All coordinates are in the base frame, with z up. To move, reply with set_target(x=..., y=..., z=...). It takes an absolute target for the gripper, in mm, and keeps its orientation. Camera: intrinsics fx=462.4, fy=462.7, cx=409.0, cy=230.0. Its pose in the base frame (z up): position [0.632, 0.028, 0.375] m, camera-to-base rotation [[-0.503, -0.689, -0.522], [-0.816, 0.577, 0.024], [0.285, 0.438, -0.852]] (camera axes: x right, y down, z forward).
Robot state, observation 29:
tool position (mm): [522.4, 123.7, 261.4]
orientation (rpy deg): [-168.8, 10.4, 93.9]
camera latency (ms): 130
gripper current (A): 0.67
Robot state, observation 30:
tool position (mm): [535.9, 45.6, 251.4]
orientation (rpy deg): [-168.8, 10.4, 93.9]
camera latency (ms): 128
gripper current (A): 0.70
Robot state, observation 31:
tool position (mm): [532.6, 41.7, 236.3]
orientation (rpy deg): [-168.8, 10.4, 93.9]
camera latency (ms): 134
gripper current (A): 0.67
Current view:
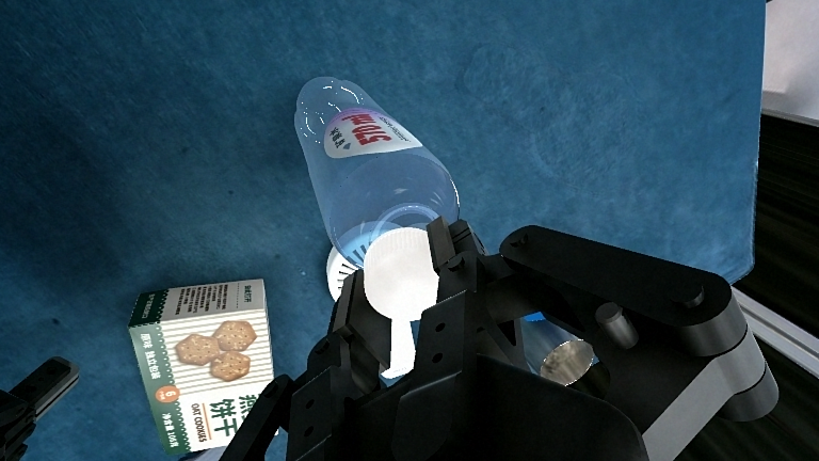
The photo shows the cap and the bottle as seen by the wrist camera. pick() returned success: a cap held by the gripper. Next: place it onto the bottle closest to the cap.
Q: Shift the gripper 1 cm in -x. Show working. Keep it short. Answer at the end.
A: Now at [532.6, 41.7, 236.3]
Move by [-10.0, 0.0, 0.0]
x: 532.6 - 10.0 = 522.6
y: 41.7 + 0.0 = 41.7
z: 236.3 + 0.0 = 236.3
Final answer: set_target(x=522.6, y=41.7, z=236.3)
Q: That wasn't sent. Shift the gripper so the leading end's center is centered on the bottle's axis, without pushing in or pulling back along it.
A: set_target(x=532.2, y=36.3, z=236.3)
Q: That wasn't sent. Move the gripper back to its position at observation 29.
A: set_target(x=522.4, y=123.7, z=261.4)
